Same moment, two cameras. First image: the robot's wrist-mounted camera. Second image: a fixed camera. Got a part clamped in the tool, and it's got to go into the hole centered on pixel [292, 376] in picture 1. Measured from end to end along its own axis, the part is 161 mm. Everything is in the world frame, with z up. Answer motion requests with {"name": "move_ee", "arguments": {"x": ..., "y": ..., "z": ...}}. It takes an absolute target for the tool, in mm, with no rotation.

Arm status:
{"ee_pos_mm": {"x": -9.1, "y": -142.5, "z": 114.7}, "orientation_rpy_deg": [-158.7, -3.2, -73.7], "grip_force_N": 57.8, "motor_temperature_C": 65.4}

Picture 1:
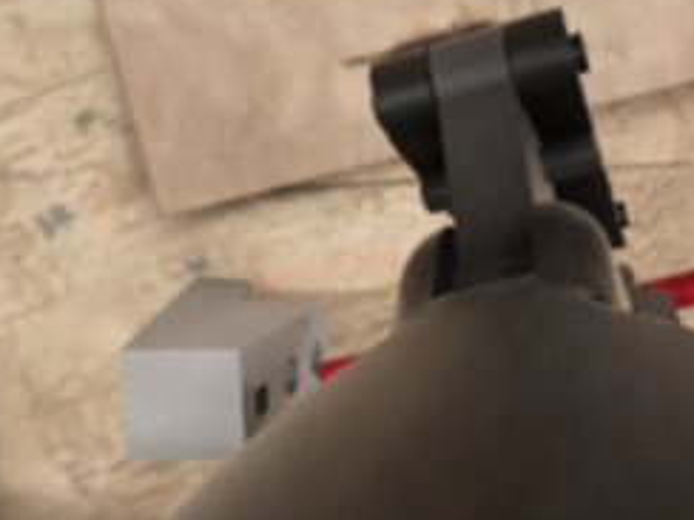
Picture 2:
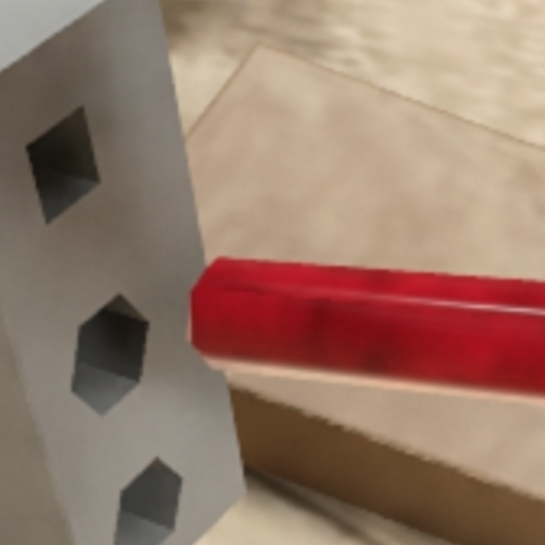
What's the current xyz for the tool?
{"x": -9.1, "y": -142.5, "z": 114.7}
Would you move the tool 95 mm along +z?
{"name": "move_ee", "arguments": {"x": -9.1, "y": -142.5, "z": 209.7}}
